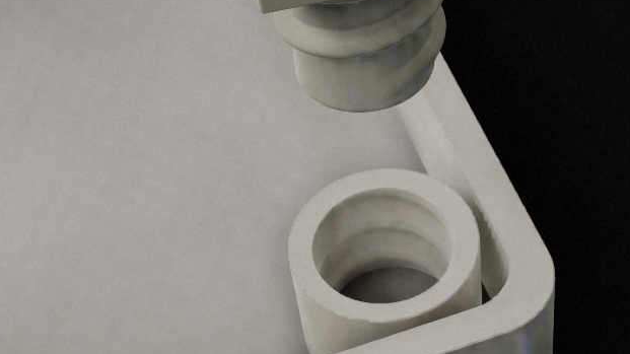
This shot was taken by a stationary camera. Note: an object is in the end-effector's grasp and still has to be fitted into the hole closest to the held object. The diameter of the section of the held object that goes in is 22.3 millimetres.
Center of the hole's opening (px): (382, 244)
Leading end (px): (365, 69)
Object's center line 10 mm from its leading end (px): (360, 15)
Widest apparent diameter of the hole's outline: 142 px
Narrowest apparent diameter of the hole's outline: 113 px
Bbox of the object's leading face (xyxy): [296, 24, 434, 116]
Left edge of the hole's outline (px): (311, 252)
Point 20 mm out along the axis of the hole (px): (373, 171)
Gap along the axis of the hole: 47 mm
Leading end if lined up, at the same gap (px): (360, 55)
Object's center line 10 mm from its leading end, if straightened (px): (359, 20)
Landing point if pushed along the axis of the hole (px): (386, 256)
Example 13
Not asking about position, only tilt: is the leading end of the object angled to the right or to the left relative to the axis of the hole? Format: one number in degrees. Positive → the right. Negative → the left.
-2
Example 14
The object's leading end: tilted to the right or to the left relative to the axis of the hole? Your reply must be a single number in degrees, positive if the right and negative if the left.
-2
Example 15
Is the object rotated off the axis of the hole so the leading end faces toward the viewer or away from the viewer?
Toward
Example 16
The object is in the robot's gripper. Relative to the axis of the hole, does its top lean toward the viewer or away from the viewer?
Away
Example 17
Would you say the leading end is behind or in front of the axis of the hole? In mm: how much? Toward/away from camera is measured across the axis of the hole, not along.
In front, 3 mm
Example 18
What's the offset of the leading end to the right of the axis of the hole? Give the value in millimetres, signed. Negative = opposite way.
0
